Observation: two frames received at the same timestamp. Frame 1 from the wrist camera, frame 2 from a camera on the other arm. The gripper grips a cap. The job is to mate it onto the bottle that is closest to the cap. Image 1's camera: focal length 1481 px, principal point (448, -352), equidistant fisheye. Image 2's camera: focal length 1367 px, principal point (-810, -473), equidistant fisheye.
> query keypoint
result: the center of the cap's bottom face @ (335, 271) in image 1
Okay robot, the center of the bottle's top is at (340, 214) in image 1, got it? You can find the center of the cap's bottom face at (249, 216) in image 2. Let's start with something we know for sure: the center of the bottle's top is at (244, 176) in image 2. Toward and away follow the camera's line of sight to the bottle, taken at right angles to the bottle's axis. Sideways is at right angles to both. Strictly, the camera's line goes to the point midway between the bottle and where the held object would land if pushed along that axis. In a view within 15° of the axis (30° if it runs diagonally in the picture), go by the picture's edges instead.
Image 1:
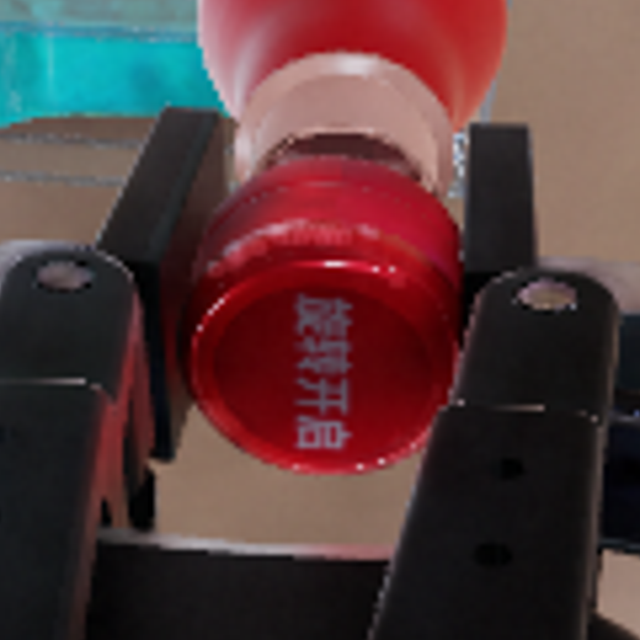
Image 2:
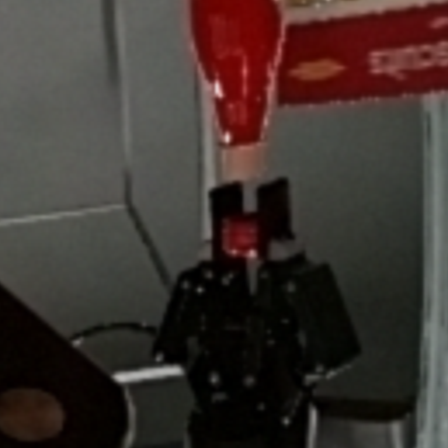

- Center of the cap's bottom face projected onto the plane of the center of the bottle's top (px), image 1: (342, 180)
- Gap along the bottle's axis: 23.0 mm
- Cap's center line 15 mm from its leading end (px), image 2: (249, 243)
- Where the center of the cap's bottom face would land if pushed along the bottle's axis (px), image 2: (248, 174)
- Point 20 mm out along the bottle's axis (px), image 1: (334, 294)
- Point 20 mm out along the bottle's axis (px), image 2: (244, 212)
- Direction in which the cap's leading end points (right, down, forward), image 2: [0.02, -0.92, 0.38]
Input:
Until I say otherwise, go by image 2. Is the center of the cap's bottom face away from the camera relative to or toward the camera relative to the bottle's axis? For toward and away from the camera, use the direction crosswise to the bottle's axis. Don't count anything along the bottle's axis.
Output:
Away
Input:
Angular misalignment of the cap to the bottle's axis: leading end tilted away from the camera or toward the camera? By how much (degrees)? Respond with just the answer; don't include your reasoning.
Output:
Away, 3°
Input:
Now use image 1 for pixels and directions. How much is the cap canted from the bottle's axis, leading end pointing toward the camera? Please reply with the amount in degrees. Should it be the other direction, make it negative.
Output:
3
